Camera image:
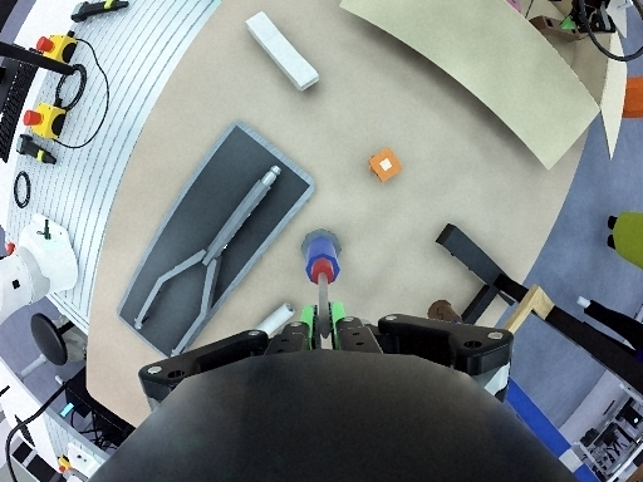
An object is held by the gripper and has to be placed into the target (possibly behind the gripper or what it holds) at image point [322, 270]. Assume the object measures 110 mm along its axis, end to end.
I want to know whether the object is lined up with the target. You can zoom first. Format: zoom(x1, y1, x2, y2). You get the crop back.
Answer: zoom(250, 190, 380, 320)
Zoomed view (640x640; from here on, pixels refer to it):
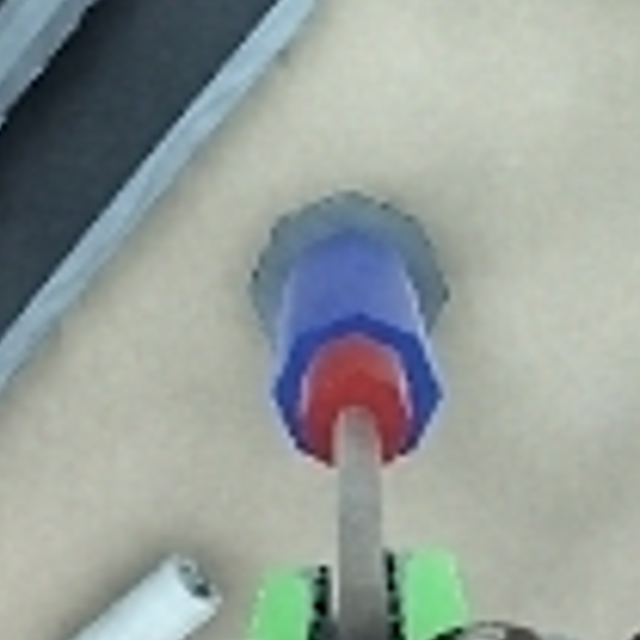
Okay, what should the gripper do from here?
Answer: Tilt the object's tail end 2° toward the camera, pivoting on its leading end. Shift the object 4.1 mm away from the camera. Then push it straight in.
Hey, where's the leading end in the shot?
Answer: (354, 382)
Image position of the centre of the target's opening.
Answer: (357, 394)
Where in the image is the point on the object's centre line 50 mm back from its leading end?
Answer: (359, 496)
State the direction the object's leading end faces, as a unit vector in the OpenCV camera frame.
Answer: [-0.01, -0.26, 0.97]
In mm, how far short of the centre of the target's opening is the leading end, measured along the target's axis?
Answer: Can't tell exactly at this size: roughly 0 to 25 mm. A closer look would help.
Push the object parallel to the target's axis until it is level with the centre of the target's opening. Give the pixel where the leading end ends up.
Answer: (353, 374)
